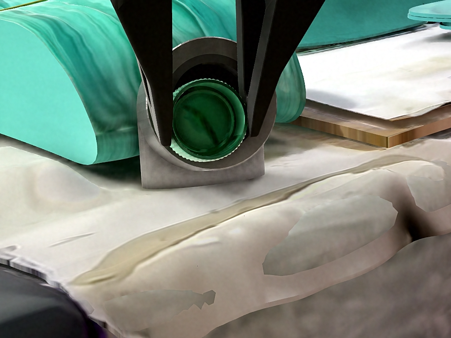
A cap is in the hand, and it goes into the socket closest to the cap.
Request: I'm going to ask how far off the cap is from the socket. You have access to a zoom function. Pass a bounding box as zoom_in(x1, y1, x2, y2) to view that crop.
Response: zoom_in(70, 20, 310, 260)
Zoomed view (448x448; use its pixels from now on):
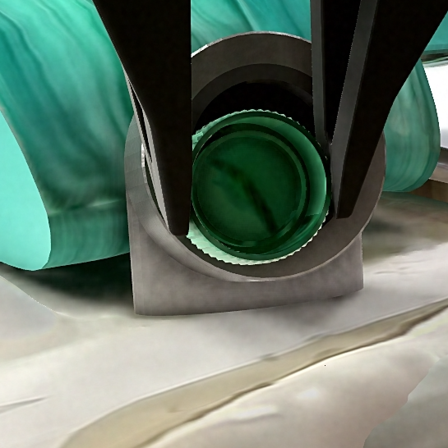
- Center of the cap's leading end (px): [243, 189]
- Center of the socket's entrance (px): [265, 155]
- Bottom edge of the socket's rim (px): [265, 232]
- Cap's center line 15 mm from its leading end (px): [256, 186]
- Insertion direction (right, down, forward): [-0.21, 0.01, 0.98]
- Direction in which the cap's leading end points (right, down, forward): [-0.20, 0.01, 0.98]
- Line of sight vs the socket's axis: 12°
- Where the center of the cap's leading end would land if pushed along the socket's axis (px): [231, 192]
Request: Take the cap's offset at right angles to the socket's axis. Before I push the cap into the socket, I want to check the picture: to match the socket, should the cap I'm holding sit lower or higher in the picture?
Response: higher
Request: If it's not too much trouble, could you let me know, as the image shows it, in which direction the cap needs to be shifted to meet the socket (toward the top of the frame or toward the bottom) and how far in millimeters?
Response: Toward the top of the frame, 8.2 mm
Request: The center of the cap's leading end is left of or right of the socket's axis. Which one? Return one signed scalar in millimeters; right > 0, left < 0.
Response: -7.5
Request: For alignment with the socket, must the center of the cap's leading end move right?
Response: Yes
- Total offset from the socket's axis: 11.1 mm
